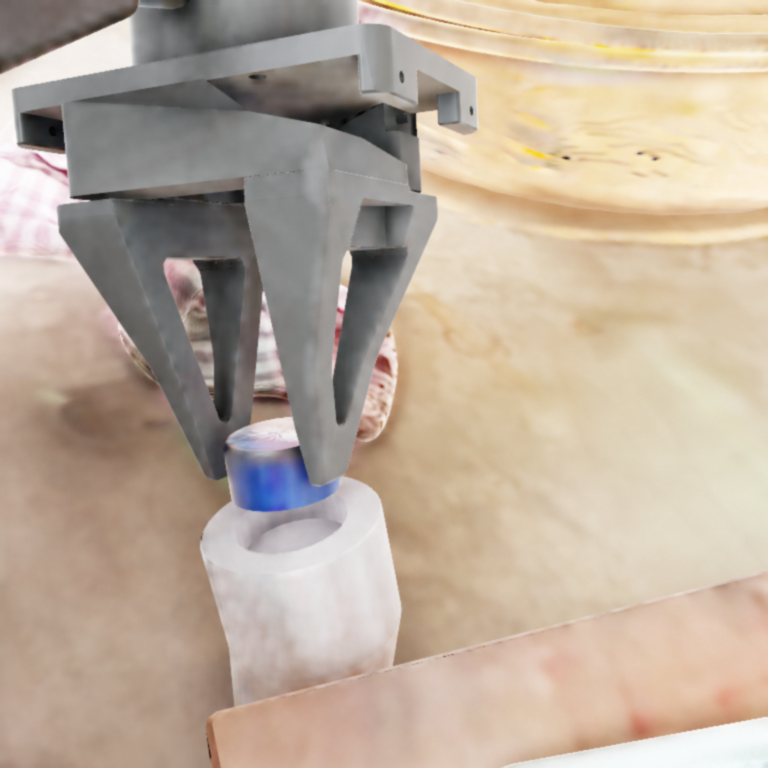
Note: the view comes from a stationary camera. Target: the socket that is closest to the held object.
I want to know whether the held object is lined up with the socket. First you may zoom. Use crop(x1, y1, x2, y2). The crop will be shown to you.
crop(160, 370, 400, 610)
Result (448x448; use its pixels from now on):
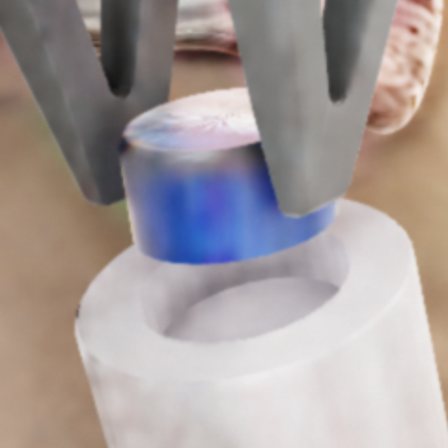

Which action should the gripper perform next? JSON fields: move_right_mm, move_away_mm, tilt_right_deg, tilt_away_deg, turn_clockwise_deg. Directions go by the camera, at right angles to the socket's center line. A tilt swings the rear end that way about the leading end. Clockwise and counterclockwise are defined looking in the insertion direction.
{"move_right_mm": -0.9, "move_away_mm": -6.0, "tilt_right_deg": -4, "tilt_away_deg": -7, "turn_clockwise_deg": 0}

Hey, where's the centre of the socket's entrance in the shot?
(244, 280)

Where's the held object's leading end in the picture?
(236, 221)

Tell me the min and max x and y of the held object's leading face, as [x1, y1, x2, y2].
[133, 183, 338, 264]

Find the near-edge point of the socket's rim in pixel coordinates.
(257, 336)

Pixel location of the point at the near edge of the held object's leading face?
(247, 260)

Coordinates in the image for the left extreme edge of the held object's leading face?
(133, 240)

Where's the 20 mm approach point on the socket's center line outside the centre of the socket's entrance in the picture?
(214, 158)

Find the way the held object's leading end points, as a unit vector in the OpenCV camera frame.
[0.12, 0.96, 0.26]

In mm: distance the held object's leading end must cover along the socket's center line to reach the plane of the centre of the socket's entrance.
6.3 mm

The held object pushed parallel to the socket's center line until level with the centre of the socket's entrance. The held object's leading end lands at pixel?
(245, 258)

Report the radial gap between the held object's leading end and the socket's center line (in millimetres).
6.1 mm
